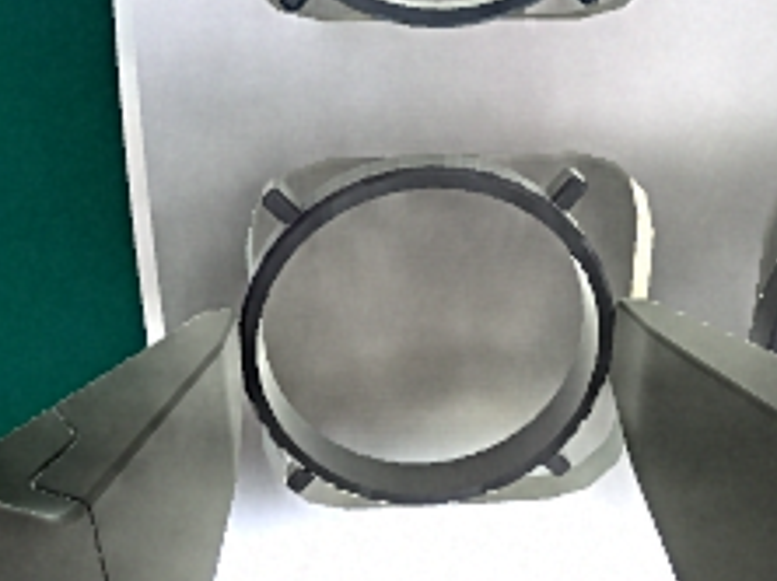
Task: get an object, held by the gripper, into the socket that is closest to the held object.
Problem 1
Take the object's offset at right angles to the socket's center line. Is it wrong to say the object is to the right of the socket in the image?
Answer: Yes
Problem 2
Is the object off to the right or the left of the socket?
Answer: It's off to the left.
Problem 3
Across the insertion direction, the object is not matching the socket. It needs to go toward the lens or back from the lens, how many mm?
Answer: Back from the lens, 5 mm.
